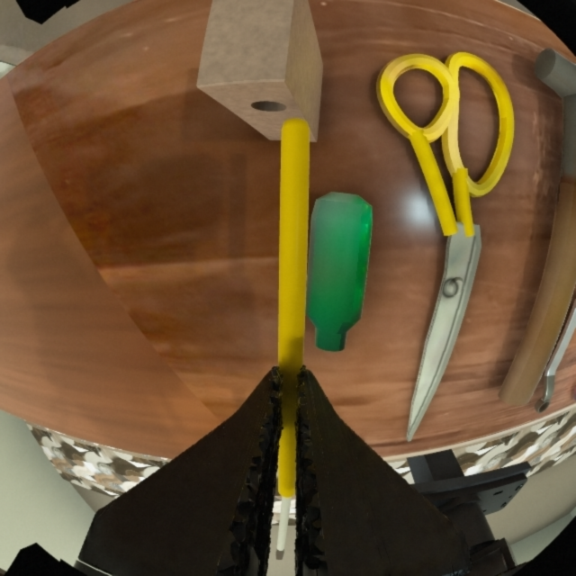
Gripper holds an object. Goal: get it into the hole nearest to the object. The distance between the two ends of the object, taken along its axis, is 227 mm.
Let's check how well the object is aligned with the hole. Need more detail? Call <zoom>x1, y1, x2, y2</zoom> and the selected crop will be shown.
<zoom>230, 40, 380, 190</zoom>
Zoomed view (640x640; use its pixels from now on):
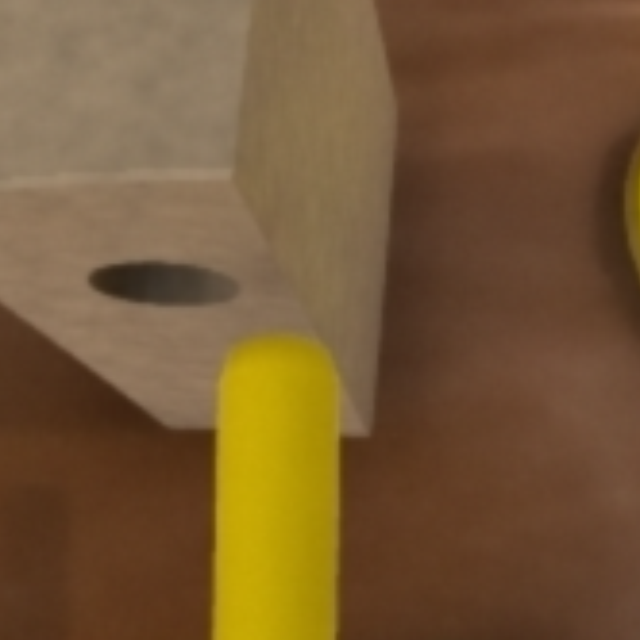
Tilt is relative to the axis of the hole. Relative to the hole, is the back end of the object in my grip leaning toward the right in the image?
Yes
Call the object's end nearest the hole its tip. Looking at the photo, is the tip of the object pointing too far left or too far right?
It's pointing too far left.
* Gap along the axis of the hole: 5.8 mm
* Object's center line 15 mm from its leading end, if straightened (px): (261, 553)
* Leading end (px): (280, 342)
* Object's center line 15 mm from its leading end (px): (273, 551)
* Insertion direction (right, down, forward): [0.08, -0.95, -0.30]
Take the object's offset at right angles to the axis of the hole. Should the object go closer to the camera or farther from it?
Farther
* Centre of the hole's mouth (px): (164, 285)
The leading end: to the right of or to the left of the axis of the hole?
Right
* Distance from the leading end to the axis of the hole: 10.8 mm
